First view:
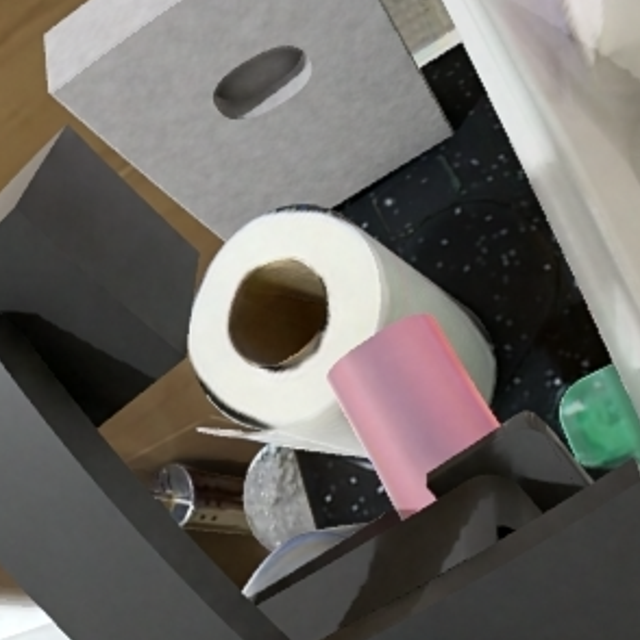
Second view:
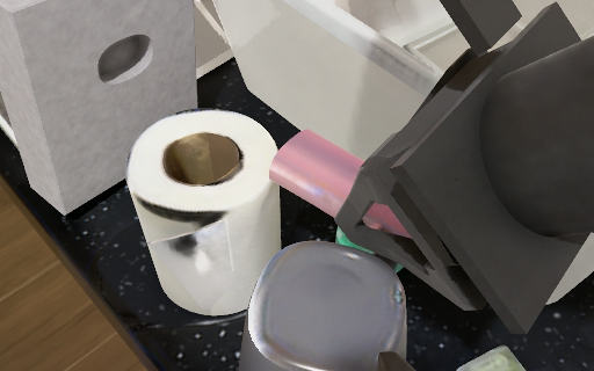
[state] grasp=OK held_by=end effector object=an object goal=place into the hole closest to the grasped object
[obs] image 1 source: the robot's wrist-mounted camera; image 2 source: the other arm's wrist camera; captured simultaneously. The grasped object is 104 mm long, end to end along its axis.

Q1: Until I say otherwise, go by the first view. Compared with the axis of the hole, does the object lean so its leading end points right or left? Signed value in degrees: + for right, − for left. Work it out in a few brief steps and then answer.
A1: Leading end at (381, 351)
30 mm back along its center line: (433, 441)
If it were straight, that would be at (426, 444)
The difference has a component of 7.4 px right
At about 3.82 px/mm, that's 7.4 / 3.82 = 1.9 mm
Its tail end leans asin(1.9 / 30) = 4° that way, so its leading end points left
Answer: -4

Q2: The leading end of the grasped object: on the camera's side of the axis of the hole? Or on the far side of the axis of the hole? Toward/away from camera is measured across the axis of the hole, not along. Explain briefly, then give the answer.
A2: The first view: leading end at (381, 351), hole at (262, 83)
The second view: leading end at (290, 154), hole at (126, 59)
Let g be the gap along the axis, d the offset away from the first view's camera, and s the offset to the right in the first view
s ≈ -0.1 mm
In the first view it looks 79.3 mm out along the axis: 0.67 g + 0.75 d = 79.3
In the second view it looks -3.9 mm across the axis (down is positive): 0.8 d - 0.6 s = -3.9
Solving: g = 123.9 mm, d = -4.9 mm
Answer: camera's side

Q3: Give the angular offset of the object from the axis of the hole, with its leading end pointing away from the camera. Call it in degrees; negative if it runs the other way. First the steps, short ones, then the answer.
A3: If it were straight, the object would be seen about 64° from end-on
It's seen about 64° from end-on
Its tail end leans 64 - 64 = 0°
Answer: 0
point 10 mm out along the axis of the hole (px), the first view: (269, 100)
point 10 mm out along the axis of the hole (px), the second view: (137, 66)
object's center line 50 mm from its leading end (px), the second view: (376, 204)
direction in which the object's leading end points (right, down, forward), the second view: [-0.80, -0.48, 0.36]
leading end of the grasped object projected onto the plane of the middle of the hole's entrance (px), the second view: (126, 51)
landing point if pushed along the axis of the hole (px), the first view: (258, 74)

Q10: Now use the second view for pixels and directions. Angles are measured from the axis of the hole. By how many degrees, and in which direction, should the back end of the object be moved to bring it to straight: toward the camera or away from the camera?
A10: 3°, toward the camera

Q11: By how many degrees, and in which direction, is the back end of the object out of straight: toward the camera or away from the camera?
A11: 3°, away from the camera
